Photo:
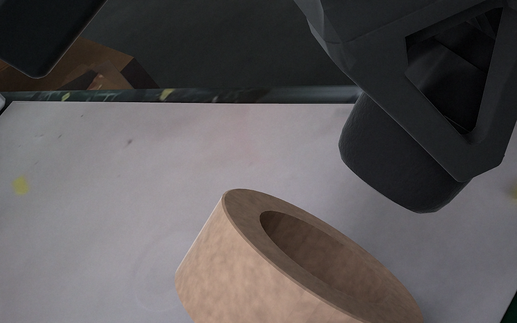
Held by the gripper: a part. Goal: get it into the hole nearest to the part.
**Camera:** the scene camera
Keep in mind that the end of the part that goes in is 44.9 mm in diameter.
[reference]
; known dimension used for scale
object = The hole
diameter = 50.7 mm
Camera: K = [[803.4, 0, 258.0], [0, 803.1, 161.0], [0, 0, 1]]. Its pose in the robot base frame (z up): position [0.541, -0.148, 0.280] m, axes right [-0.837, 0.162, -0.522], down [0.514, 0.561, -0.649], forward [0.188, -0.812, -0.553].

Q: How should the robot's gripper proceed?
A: Shift the part 2.7 mm left and 3.1 mm toward the camera. Then push it straight in.
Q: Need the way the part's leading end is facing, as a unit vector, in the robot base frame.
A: [0.91, 0.18, -0.37]
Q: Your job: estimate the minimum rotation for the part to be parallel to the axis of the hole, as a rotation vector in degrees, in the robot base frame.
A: [0, 1, 1]
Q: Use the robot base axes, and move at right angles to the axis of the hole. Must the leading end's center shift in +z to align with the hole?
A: Yes
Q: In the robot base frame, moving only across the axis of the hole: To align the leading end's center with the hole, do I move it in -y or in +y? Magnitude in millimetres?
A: 1.0 mm +y
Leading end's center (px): (378, 188)
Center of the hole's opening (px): (324, 254)
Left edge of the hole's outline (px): (261, 212)
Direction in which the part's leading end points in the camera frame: [-0.54, 0.81, 0.23]
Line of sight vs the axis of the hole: 74°
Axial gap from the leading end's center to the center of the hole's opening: 28.6 mm
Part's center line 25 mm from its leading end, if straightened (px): (420, 125)
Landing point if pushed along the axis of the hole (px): (332, 257)
